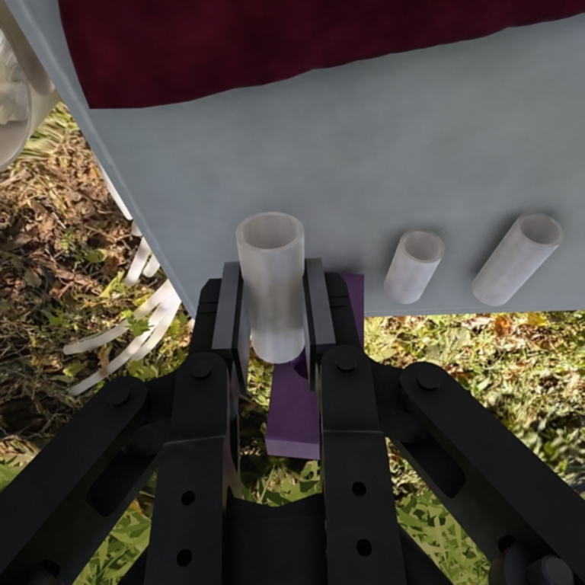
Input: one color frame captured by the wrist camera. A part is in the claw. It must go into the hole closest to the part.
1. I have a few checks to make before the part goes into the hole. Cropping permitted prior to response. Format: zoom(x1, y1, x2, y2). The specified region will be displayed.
zoom(100, 170, 360, 430)
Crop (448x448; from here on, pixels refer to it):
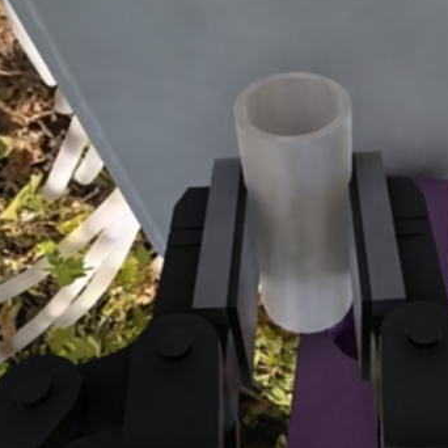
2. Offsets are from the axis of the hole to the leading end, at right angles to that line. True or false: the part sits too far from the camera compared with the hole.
False
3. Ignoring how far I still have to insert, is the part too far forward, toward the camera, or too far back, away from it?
It's too far forward.
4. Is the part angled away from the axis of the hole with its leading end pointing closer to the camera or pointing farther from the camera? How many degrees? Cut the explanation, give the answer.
Closer, 13°
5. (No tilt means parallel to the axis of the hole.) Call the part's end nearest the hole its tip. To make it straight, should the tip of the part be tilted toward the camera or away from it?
The tip should be tilted 13° away from the camera.
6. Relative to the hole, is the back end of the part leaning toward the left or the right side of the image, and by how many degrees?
Toward the left side, 3 degrees
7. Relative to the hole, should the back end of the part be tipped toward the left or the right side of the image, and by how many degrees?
Toward the right side, 3 degrees
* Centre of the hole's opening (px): [371, 320]
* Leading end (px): [307, 296]
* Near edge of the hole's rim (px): [369, 363]
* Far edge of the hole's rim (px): [373, 281]
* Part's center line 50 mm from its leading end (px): [292, 105]
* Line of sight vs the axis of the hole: 23°
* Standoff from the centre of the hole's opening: 28 mm
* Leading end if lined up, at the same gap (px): [380, 271]
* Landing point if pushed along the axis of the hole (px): [309, 343]
